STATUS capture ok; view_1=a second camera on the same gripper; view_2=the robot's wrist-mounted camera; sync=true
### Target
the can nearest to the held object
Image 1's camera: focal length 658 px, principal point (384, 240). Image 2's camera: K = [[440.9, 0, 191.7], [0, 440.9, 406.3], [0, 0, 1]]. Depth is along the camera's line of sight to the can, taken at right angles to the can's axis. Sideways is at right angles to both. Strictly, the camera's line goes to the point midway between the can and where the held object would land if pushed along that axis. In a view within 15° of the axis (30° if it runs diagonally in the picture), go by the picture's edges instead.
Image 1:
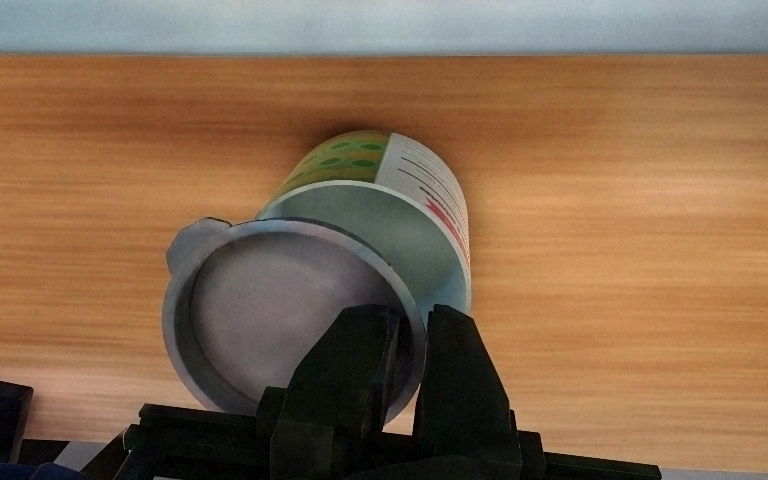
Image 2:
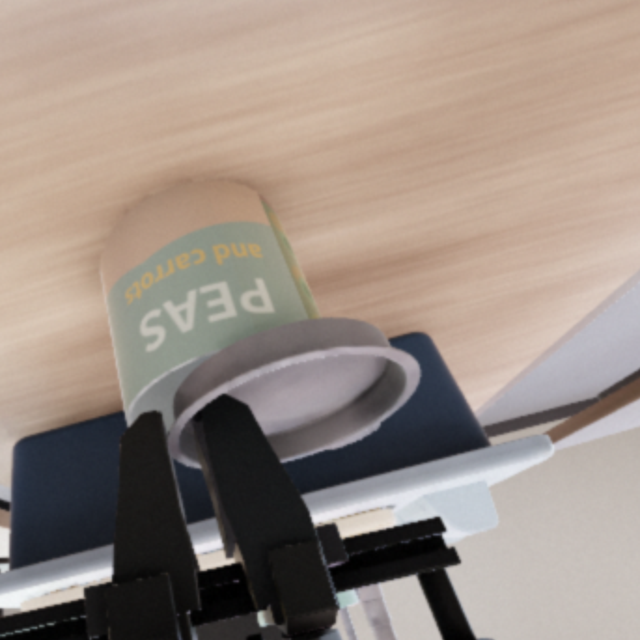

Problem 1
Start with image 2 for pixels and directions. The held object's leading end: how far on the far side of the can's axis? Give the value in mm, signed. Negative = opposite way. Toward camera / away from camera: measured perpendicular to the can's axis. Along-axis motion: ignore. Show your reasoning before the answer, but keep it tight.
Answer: Image 2: leading end at (278, 388), can at (234, 402)
Image 1: leading end at (301, 321), can at (349, 296)
Let g be the gap along the axis, d the offset away from image 2's camera, and s the offset to the right in image 2
s ≈ 13.1 mm
In image 2 it looks -0.2 mm out along the axis: 0.92 g + 0.4 d - 0.02 s = -0.2
In image 1 it looks 9.9 mm out along the axis: 0.48 g - 0.8 d + 0.37 s = 9.9
Solving: g = 2.2 mm, d = -5.0 mm
=> -5.0

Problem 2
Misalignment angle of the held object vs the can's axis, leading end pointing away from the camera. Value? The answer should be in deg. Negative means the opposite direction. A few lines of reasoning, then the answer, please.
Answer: If it were straight, the held object would be seen about 67° from end-on
It's seen about 64° from end-on
Its tail end leans 67 - 64 = 3° towards the camera, so its leading end points away from the camera
=> 3

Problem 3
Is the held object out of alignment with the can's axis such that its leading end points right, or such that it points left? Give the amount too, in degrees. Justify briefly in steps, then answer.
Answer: Leading end at (278, 388)
10 mm back along its center line: (289, 420)
If it were straight, that would be at (290, 421)
The difference has a component of 0.0 px right
At about 3.84 px/mm, that's 0.0 / 3.84 = 0.0 mm
Its tail end leans asin(0.0 / 10) = 0° that way
=> 0°

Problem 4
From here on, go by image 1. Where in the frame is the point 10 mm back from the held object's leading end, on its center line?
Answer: (293, 342)

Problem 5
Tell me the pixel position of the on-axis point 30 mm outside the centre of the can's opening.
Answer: (328, 359)

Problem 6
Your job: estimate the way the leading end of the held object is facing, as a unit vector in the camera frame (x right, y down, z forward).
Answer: [0.09, -0.42, 0.90]

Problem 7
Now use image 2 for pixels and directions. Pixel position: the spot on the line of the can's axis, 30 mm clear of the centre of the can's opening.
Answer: (263, 502)

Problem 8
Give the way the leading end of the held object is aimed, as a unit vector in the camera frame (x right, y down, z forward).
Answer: [-0.21, -0.87, 0.45]

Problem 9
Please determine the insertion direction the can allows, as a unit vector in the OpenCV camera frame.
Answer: [-0.22, -0.88, 0.41]

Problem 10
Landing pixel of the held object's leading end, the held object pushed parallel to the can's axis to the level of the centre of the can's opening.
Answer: (276, 381)

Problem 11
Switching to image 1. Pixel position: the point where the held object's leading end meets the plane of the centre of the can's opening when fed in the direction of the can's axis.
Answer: (303, 316)
